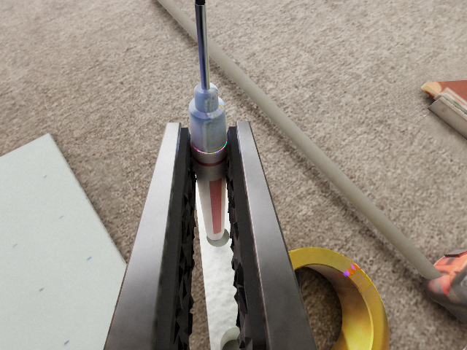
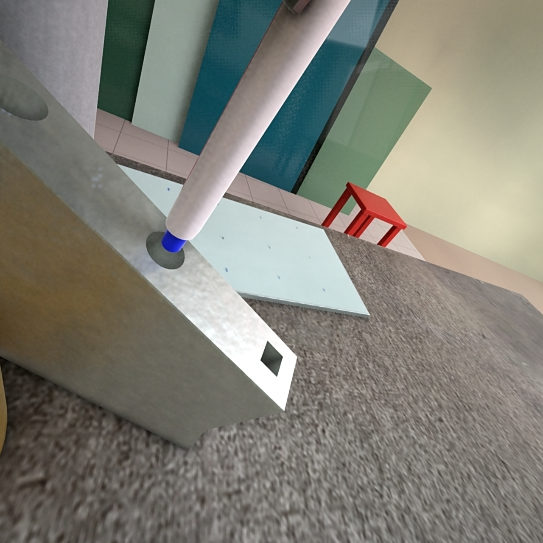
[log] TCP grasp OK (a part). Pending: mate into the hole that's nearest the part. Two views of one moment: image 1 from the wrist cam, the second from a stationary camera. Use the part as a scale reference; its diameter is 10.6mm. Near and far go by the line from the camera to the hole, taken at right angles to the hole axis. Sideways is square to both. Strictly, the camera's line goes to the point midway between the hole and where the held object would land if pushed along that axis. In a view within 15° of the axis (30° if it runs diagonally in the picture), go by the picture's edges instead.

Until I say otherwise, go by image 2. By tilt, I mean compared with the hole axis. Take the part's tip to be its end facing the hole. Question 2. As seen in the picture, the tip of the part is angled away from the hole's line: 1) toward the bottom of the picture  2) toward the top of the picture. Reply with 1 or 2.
1
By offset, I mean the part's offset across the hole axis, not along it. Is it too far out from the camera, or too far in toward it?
Too far out from the camera, 2 mm.
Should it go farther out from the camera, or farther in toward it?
Farther in toward the camera, 2 mm.
